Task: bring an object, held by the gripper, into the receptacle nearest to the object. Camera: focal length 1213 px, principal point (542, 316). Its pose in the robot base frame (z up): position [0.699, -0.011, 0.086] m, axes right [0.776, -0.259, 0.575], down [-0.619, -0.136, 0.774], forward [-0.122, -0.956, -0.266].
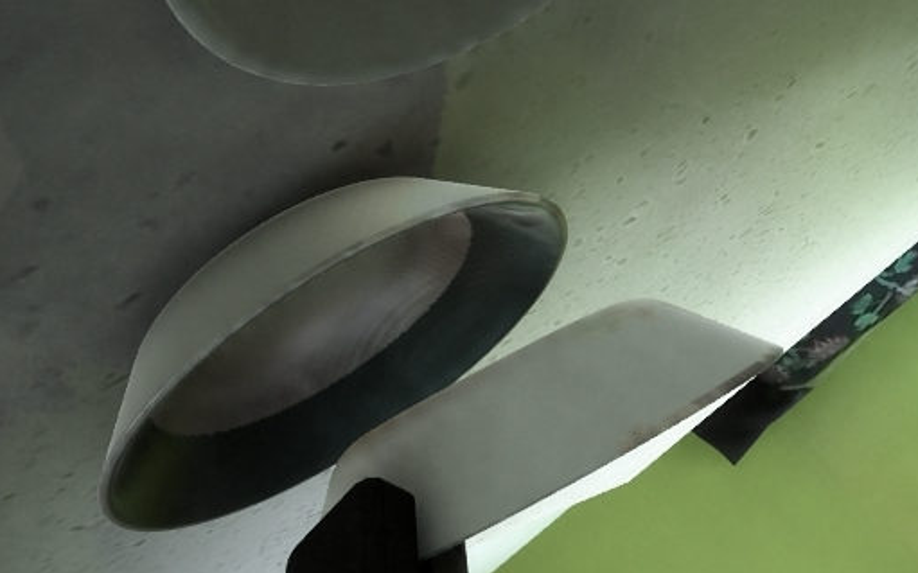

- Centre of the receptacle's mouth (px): (353, 371)
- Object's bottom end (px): (489, 370)
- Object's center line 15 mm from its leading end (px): (530, 449)
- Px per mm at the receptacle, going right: 5.9
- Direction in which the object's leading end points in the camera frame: [-0.47, -0.88, 0.05]
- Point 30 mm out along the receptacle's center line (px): (451, 516)
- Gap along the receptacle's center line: 0.0136 m
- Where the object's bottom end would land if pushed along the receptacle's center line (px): (444, 307)
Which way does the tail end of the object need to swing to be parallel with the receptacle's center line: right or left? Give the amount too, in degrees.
7 degrees right
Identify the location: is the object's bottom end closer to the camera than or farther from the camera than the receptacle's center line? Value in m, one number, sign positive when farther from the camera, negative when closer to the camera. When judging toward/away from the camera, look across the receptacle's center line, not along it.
-0.0007
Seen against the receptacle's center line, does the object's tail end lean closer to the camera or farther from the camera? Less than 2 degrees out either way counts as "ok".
Farther
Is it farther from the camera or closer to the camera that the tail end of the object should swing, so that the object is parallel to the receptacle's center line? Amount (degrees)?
13 degrees closer
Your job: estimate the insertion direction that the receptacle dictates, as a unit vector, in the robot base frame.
[0.00, 0.00, -1.00]
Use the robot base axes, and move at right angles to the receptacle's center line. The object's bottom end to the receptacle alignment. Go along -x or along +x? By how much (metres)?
0.0185 m -x
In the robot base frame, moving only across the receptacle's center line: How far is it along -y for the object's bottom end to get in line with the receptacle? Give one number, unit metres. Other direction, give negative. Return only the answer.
-0.0037
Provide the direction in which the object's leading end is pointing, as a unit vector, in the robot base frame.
[0.18, 0.19, -0.96]
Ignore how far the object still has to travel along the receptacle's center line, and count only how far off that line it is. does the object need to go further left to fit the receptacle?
yes
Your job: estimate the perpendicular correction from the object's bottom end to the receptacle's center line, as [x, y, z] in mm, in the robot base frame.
[-18.5, 3.7, 0.0]
